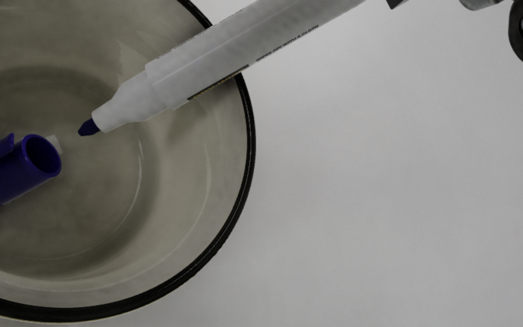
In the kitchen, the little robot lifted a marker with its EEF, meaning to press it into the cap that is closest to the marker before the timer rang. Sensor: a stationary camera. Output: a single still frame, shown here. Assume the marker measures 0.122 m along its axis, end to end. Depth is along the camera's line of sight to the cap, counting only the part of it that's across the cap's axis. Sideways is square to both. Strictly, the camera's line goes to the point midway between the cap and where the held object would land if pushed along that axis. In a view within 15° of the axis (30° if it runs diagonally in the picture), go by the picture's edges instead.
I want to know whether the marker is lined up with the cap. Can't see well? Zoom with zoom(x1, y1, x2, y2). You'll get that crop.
zoom(0, 60, 230, 290)
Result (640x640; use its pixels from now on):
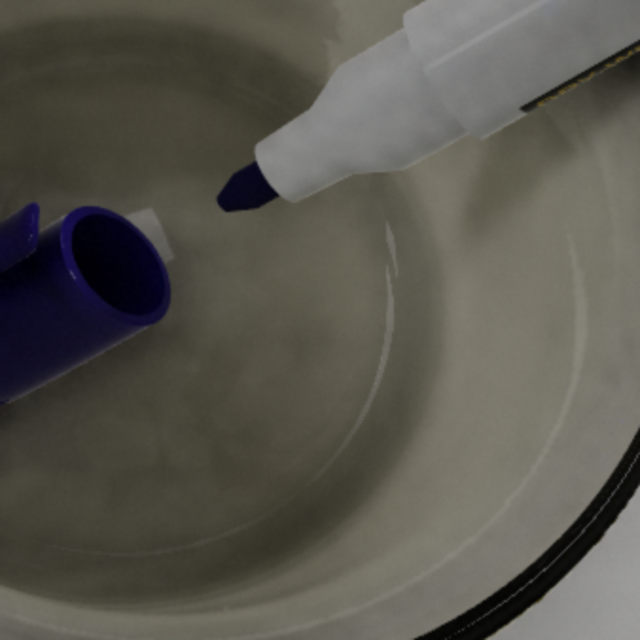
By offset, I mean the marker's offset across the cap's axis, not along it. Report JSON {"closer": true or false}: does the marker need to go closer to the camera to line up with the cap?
{"closer": false}
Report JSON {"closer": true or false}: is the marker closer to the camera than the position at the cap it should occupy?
{"closer": true}
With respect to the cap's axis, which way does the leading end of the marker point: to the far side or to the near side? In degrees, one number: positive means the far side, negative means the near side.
-6.5
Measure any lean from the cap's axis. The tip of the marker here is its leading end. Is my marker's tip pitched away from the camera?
No.
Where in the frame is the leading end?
x=219, y=206
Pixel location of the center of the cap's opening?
x=119, y=264
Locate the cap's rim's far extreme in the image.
x=149, y=247
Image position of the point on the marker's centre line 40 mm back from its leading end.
x=540, y=22
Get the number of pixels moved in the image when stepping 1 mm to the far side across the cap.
5.4
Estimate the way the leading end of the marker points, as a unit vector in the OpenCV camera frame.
[-0.88, 0.47, 0.11]
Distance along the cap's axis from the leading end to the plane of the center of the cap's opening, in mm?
19.7 mm
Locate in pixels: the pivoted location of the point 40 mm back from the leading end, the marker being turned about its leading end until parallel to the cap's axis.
x=530, y=23
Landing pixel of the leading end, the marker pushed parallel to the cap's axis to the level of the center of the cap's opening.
x=81, y=287
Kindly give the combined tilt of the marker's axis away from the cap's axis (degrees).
6.5°
